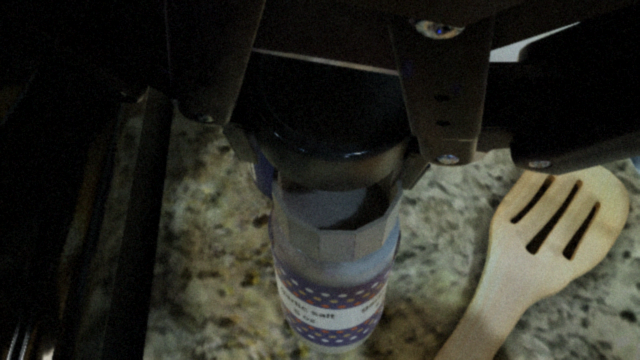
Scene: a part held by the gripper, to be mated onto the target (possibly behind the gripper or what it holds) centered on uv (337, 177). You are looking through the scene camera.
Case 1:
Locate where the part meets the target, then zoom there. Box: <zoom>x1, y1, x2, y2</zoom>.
<zoom>150, 0, 470, 320</zoom>
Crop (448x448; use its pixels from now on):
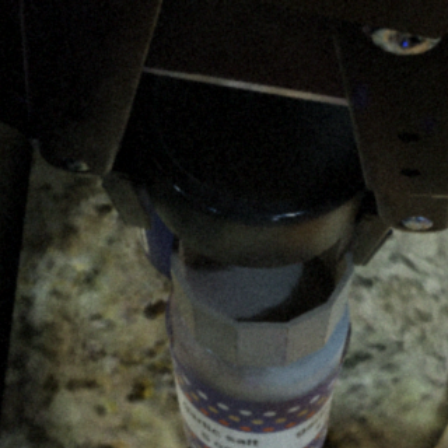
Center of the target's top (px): (262, 249)
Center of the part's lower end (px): (255, 170)
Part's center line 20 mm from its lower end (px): (261, 110)
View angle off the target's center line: 36°
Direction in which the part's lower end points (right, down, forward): [-0.03, 0.41, 0.91]
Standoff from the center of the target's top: 14 mm
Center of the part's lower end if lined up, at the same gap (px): (263, 207)

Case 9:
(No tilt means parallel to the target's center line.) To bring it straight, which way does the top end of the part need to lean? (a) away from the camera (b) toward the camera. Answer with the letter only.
a

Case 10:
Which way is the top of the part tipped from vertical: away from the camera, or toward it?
toward

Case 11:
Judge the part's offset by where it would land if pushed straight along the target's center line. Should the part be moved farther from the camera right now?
No

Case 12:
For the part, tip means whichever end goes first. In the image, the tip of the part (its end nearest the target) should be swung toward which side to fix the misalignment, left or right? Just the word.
right

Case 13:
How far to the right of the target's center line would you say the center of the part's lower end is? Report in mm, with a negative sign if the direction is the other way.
-2

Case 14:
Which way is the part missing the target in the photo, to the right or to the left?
It's missing it to the left.
